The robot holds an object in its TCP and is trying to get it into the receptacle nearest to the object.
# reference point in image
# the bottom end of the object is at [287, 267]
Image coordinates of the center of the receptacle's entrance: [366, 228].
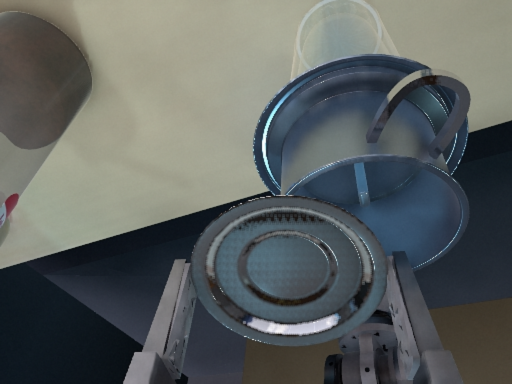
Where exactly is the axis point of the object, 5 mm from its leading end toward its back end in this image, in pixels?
[287, 275]

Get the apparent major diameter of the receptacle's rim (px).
180

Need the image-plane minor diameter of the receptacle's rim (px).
113

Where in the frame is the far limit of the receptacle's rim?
[364, 277]

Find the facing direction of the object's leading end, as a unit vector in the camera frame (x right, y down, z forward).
[0.09, -0.49, 0.87]

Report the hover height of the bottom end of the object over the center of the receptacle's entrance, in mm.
9

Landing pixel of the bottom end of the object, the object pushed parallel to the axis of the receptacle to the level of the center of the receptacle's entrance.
[287, 248]

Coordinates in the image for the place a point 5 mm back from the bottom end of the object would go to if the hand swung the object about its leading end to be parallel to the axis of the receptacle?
[286, 278]

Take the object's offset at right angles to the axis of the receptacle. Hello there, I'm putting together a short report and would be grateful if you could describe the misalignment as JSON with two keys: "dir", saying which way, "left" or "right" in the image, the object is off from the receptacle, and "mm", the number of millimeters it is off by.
{"dir": "left", "mm": 31}

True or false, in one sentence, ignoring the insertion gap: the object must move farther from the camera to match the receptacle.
False, it must not move farther from the camera.

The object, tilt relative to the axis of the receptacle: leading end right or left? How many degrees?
2° left

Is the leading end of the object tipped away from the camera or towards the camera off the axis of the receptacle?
Away

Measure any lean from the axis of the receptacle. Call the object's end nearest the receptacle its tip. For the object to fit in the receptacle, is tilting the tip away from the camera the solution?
No
